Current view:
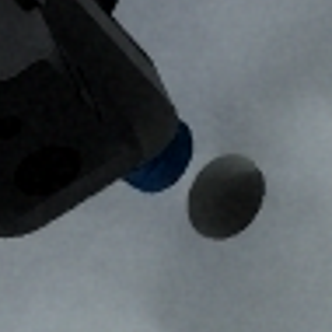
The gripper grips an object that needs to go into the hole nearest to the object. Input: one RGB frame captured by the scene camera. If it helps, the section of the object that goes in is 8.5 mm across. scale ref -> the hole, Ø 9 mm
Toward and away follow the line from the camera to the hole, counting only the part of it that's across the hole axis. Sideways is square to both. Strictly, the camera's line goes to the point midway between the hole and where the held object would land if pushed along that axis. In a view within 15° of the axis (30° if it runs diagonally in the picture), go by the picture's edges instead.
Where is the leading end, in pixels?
(160, 156)

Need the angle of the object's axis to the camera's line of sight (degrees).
42

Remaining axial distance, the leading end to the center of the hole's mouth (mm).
6.9 mm

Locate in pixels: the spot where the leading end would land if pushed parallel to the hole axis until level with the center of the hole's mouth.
(198, 178)

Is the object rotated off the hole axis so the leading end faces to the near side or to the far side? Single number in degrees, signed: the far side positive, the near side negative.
-2

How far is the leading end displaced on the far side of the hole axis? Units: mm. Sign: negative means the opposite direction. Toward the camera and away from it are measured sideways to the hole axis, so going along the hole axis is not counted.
4.2

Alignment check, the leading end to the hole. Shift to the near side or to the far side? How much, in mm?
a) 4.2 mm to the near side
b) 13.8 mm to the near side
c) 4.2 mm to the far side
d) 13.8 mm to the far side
a
